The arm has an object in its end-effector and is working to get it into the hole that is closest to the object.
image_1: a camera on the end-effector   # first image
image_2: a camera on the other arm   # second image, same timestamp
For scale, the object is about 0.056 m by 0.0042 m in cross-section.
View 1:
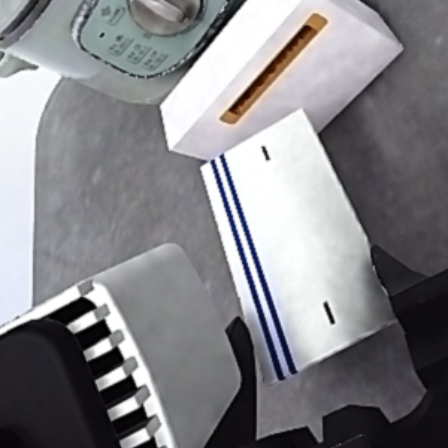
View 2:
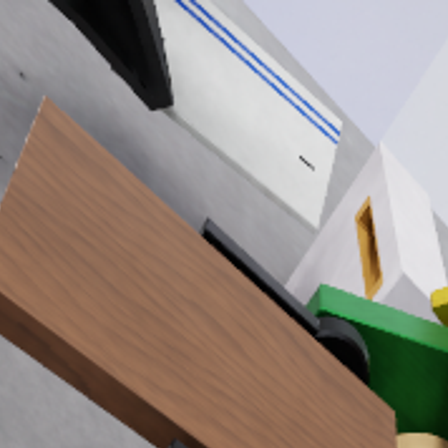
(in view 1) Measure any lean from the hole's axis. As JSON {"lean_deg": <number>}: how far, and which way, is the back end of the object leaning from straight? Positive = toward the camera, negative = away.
{"lean_deg": -6}
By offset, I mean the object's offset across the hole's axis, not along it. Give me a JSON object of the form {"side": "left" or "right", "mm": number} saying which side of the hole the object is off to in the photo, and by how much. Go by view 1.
{"side": "left", "mm": 20.0}
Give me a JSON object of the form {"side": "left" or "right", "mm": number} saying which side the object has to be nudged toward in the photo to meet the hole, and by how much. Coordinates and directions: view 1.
{"side": "right", "mm": 20.0}
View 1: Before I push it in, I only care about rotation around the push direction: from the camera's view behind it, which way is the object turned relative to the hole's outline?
Clockwise
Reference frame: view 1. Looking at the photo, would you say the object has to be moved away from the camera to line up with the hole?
No
